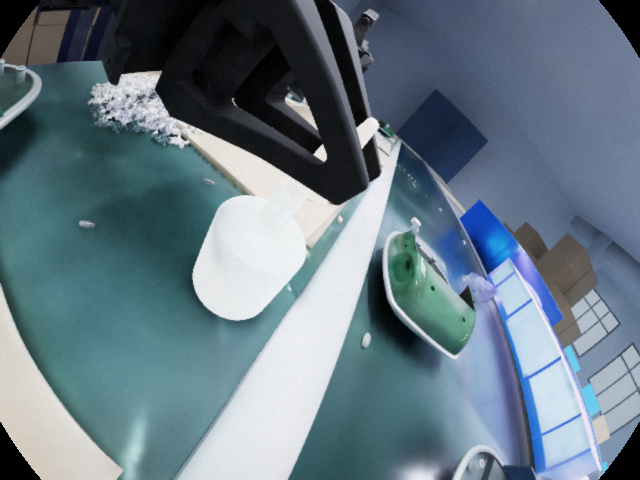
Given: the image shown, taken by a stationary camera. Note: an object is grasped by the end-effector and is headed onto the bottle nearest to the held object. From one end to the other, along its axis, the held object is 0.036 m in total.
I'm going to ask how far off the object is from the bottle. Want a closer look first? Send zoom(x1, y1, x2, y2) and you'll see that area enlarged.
zoom(230, 80, 400, 250)
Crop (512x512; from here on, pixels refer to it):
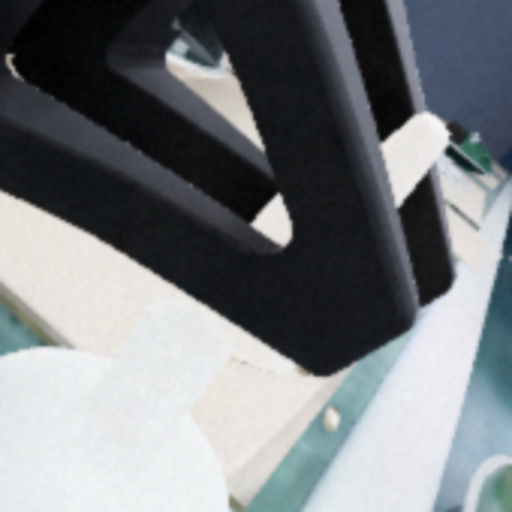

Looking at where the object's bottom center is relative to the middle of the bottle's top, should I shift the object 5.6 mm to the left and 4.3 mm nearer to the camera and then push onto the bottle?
Not yet. Tilt the object's back end 4° to the left and 8° further from the camera, pivoting on its bottom. Then make that move, and guide it straight on.
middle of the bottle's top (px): (191, 329)
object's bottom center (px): (251, 320)
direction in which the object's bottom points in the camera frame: [-0.61, 0.51, 0.61]
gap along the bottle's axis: 4.2 mm
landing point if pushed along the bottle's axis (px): (233, 343)
